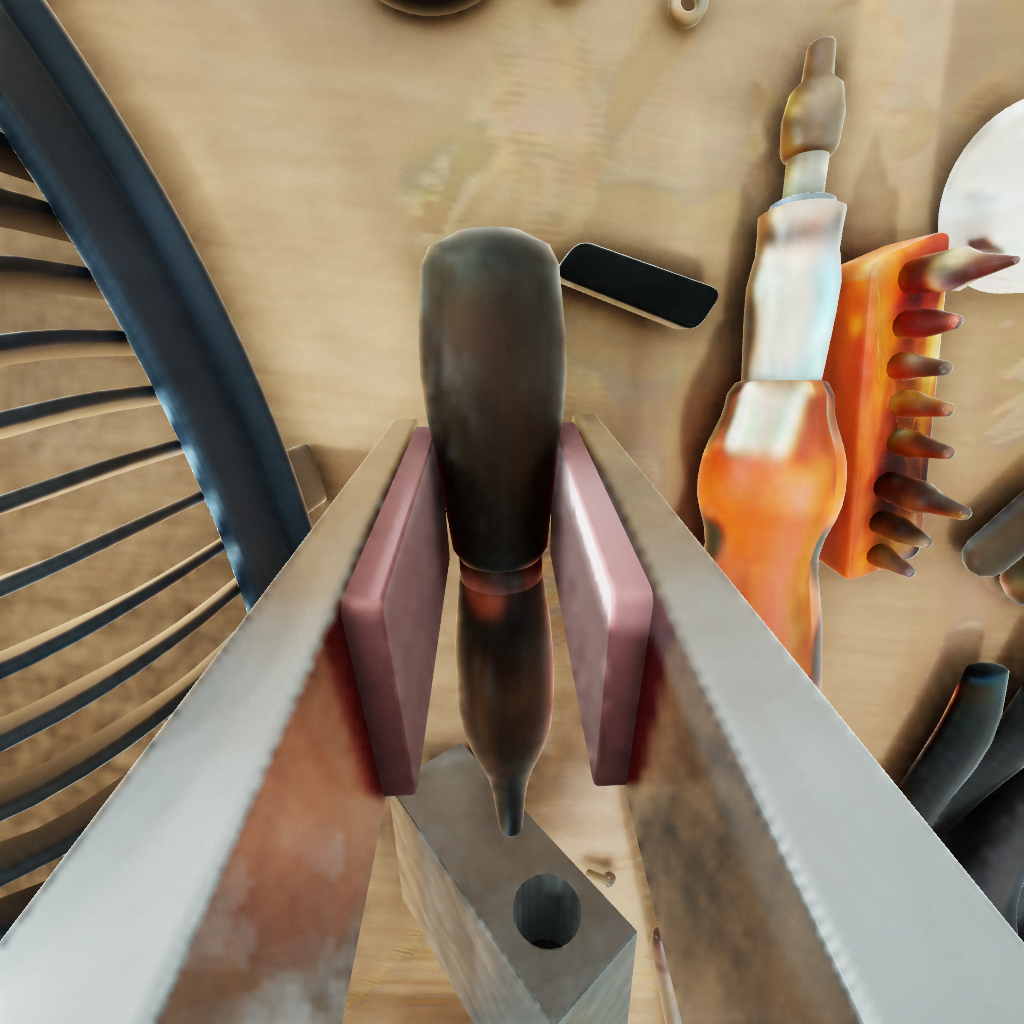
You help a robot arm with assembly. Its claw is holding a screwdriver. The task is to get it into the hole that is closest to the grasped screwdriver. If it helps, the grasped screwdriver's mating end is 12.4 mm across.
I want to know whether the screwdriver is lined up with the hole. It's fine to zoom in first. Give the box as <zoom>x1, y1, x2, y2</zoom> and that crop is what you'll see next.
<zoom>310, 540, 750, 980</zoom>
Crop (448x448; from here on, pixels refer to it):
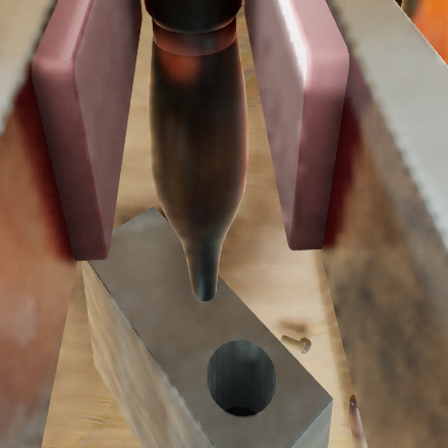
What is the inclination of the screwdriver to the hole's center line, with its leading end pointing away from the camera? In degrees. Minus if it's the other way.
2
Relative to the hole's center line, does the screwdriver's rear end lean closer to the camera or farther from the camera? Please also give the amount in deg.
Closer, 2°
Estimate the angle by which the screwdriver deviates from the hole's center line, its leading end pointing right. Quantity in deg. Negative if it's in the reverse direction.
1
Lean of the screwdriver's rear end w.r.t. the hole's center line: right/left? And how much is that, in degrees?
Left, 1°
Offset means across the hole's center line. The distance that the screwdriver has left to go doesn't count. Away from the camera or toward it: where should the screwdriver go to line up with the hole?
Toward it
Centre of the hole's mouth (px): [241, 375]
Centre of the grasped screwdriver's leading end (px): [204, 294]
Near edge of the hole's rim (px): [242, 416]
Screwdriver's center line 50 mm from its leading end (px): [196, 75]
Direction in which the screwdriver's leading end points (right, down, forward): [0.02, 0.93, 0.36]
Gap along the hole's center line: 20 mm
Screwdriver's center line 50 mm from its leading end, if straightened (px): [200, 69]
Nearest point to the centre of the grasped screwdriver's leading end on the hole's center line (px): [242, 306]
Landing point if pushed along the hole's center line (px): [205, 362]
